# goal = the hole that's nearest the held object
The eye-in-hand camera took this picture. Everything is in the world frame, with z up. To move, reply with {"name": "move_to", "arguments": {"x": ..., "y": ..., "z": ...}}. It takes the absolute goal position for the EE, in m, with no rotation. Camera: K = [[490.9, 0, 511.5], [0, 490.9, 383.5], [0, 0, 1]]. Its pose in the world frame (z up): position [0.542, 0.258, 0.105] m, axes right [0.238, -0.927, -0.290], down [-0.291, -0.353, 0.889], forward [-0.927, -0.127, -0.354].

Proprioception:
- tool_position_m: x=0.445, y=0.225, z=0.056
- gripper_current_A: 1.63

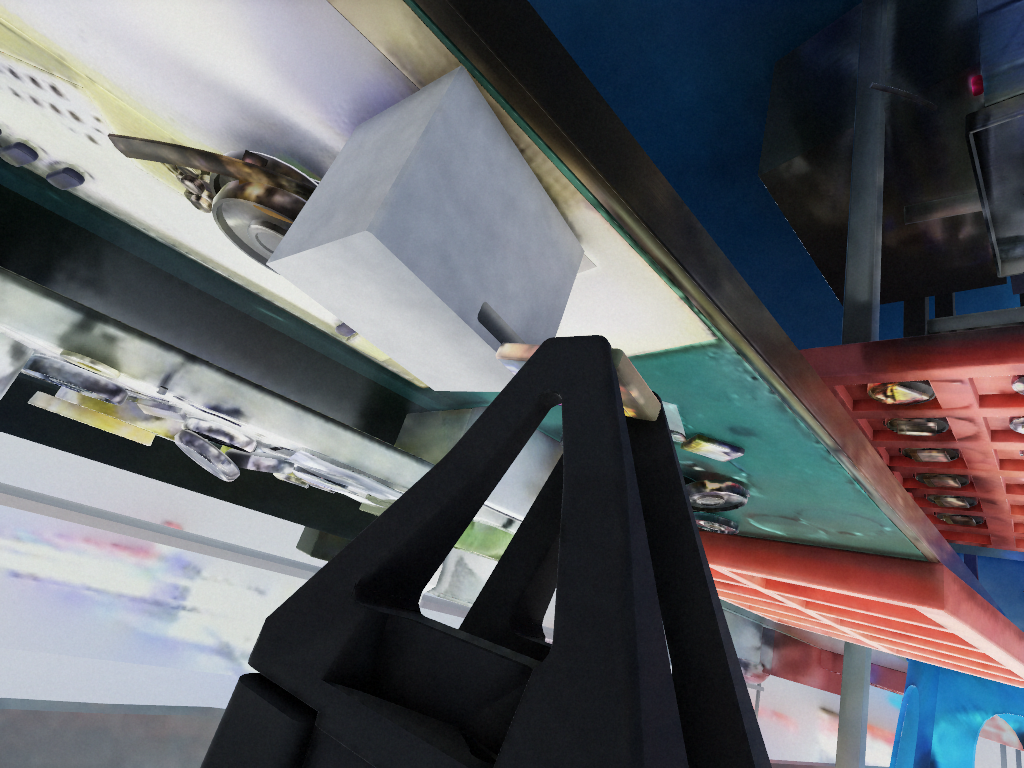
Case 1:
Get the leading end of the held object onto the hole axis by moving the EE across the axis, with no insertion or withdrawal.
{"name": "move_to", "arguments": {"x": 0.447, "y": 0.227, "z": 0.046}}
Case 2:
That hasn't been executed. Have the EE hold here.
{"name": "move_to", "arguments": {"x": 0.445, "y": 0.225, "z": 0.056}}
